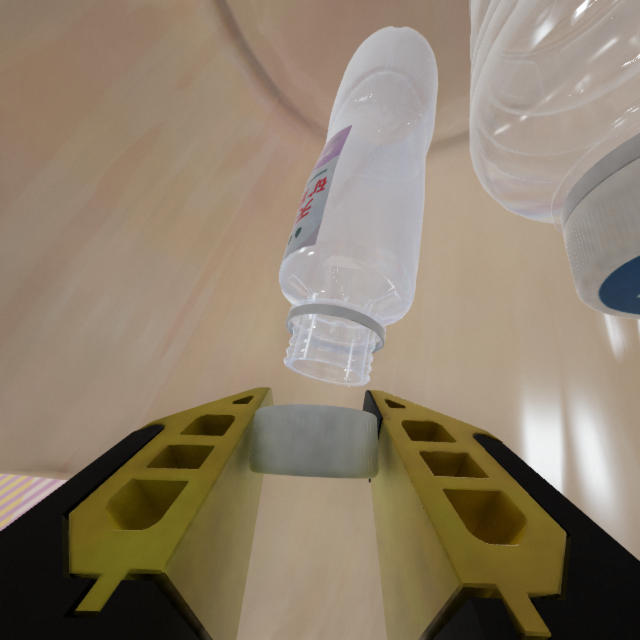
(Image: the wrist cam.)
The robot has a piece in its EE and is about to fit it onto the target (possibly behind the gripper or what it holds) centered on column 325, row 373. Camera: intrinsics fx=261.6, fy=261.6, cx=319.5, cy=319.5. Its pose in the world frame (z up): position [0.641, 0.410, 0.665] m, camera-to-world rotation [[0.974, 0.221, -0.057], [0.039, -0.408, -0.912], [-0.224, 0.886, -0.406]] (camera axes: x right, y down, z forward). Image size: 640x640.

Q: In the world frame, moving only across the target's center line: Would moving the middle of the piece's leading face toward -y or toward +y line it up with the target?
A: -y
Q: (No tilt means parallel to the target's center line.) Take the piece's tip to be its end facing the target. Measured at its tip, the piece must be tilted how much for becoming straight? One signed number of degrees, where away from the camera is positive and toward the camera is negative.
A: -5°
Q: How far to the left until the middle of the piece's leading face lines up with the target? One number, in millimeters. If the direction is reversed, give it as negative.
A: 0
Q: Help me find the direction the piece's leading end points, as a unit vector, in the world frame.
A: [-0.18, -0.08, -0.98]
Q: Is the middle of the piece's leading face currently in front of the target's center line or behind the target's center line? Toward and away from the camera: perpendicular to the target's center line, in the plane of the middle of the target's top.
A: In front
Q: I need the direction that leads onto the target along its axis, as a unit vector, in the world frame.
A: [0.00, 0.00, -1.00]
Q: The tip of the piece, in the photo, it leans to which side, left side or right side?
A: left
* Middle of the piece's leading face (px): [316, 416]
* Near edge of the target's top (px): [327, 362]
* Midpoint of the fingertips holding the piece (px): [316, 398]
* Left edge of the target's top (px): [282, 363]
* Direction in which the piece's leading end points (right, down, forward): [0.04, -0.87, 0.48]
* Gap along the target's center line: 14 mm
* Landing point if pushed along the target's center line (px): [326, 371]
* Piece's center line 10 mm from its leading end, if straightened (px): [307, 453]
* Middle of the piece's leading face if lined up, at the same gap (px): [315, 417]
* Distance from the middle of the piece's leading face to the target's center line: 4 mm
